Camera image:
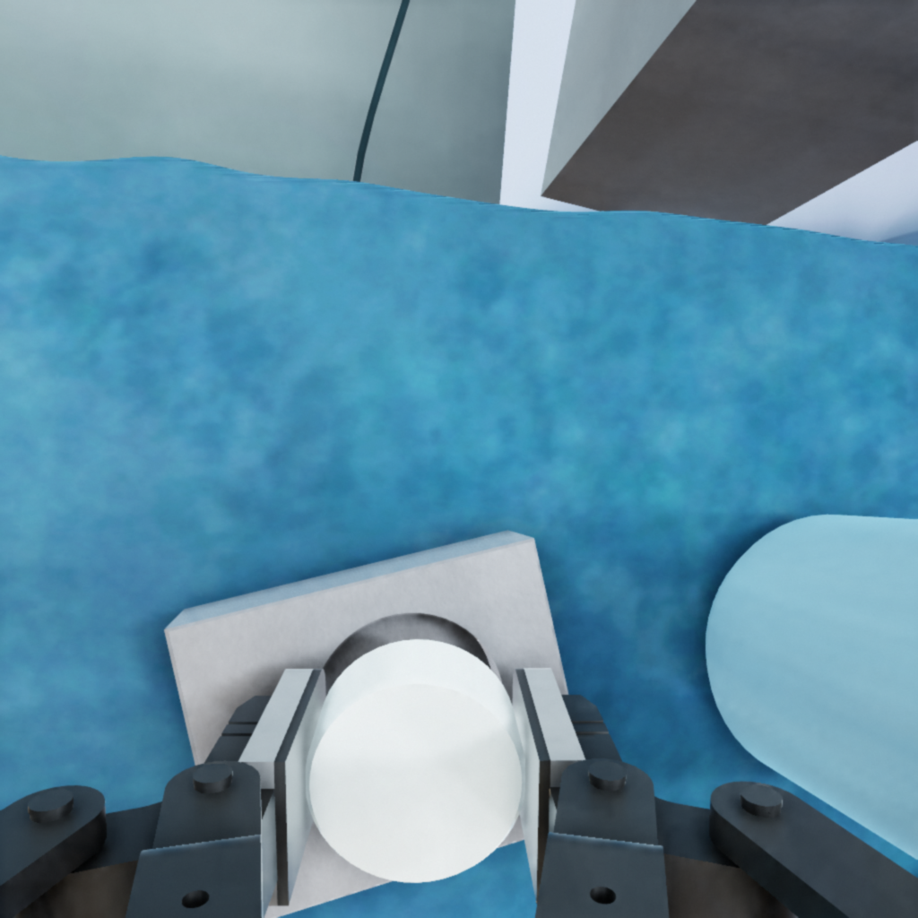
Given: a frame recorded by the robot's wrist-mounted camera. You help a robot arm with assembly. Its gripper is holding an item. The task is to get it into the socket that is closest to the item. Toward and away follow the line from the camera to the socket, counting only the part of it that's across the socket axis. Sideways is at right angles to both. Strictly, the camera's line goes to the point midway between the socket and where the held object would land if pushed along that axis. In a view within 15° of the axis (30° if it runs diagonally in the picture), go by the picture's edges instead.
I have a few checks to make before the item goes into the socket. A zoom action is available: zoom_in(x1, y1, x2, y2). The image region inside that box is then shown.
zoom_in(240, 550, 580, 890)
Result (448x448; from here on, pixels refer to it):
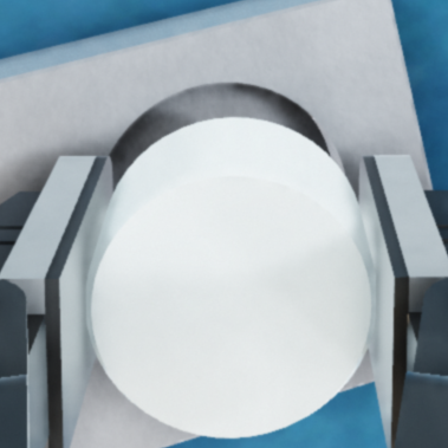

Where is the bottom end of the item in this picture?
(233,242)

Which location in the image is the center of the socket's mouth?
(223,211)

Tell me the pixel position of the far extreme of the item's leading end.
(279,355)

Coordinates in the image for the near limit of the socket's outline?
(177,92)

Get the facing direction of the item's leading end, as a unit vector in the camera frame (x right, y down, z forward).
[-0.04, -0.13, 0.99]

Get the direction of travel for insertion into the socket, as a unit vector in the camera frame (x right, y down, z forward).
[-0.17, 0.02, 0.98]

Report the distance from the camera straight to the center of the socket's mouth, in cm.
16.6 cm

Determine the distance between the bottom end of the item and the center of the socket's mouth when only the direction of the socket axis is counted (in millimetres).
12.7

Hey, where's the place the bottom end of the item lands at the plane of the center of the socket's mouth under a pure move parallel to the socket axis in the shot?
(223,215)

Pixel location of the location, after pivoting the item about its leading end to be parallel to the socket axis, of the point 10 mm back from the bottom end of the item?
(243,267)

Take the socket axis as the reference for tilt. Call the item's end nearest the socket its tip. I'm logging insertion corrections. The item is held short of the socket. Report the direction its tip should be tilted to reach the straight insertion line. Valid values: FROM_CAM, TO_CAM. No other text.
FROM_CAM

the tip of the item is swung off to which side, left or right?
right

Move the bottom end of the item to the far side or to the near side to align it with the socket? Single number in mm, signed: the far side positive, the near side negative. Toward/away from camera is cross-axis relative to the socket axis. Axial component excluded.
-0.5

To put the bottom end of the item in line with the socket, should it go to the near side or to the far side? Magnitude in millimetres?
0.5 mm to the near side

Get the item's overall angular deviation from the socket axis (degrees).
12
